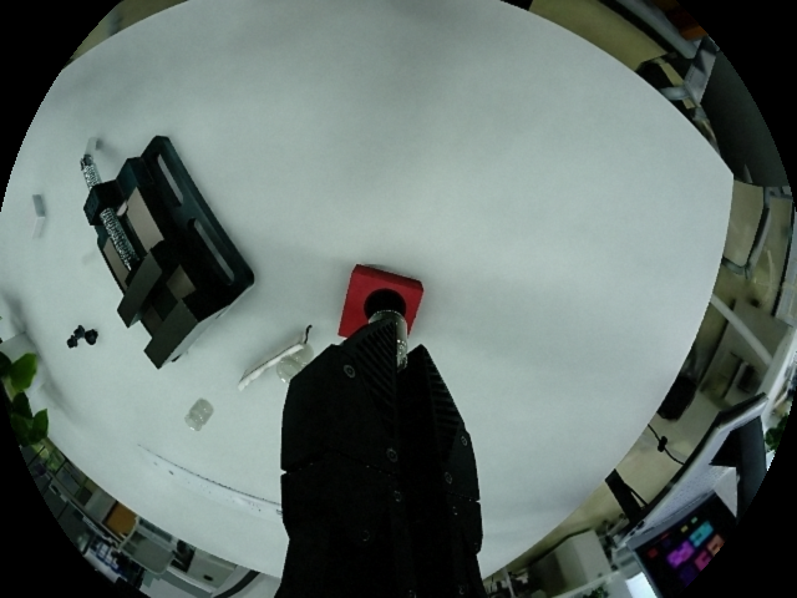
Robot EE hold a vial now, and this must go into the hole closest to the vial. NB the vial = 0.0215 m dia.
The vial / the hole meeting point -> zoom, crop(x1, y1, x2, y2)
crop(320, 250, 450, 380)
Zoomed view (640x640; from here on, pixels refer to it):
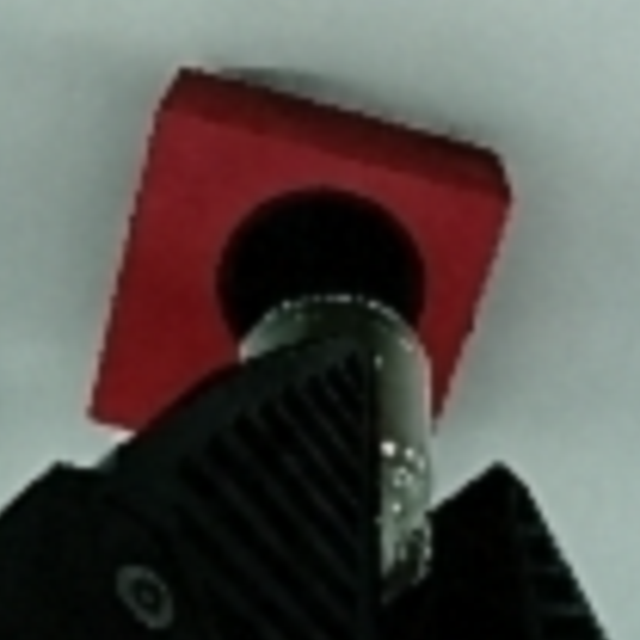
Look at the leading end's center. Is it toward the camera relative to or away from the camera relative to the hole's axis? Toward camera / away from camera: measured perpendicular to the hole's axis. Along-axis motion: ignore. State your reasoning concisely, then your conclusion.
Leading end at (333, 372), hole at (321, 287)
Gap along the axis ≈ 17.0 mm
Pushed straight in, it lands at (336, 313)
Its miss has a component of 24.9 px away from the camera
Scale that way ≈ 7.51 px/mm
Offset = 24.9 / 7.51 = 3.3 mm
=> Away
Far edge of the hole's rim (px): (315, 370)
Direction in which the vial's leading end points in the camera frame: [-0.01, -0.55, 0.84]
